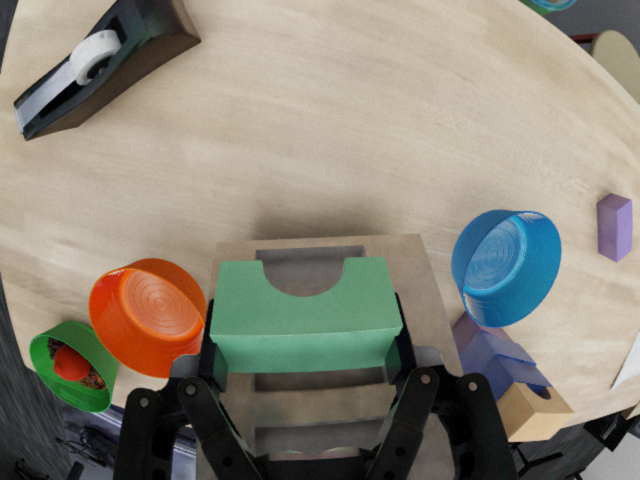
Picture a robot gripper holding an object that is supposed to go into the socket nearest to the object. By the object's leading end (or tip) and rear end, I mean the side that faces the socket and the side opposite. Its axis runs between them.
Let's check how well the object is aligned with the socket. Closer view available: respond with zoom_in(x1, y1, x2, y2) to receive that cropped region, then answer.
zoom_in(160, 160, 480, 480)
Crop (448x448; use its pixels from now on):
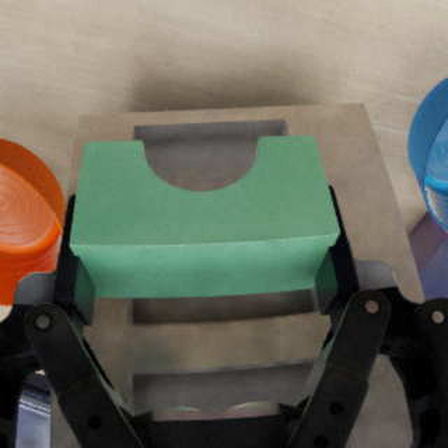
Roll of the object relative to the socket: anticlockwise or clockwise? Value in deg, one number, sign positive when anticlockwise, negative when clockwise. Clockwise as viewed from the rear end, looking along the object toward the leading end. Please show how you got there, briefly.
Across its leading end, its midline runs from (100, 250) to (306, 241)
Matched to the socket, that would run from (100, 251) to (306, 240)
So it's rolled about 1° clockwise
Answer: -1
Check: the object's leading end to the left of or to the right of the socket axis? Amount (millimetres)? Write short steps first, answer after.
Leading end at (203, 248), socket at (221, 273)
Gap along the axis ≈ 24.2 mm
Pushed straight in, it lands at (204, 271)
Its miss has a component of 17.2 px to the left
Scale that way ≈ 2.48 px/mm
Offset = 17.2 / 2.48 = 6.9 mm
Answer: 6.9 mm left
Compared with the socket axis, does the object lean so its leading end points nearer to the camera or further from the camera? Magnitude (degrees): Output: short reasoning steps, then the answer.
Leading end at (203, 248)
30 mm back along its center line: (201, 201)
If it were straight, that would be at (201, 209)
The difference has a component of 7.7 px further from the camera
At about 2.9 px/mm, that's 7.7 / 2.9 = 2.7 mm
Its rear end leans asin(2.7 / 30) = 5° that way, so its leading end points nearer to the camera
Answer: 5° nearer
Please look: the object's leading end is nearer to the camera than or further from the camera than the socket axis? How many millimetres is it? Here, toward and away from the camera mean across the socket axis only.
0.9 mm further
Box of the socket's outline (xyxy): [126, 222, 322, 324]
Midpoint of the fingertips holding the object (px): (201, 188)
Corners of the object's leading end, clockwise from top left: (104, 206), (297, 198), (315, 289), (96, 299)
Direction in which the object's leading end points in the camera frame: [-0.02, 0.71, 0.70]
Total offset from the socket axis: 7.0 mm
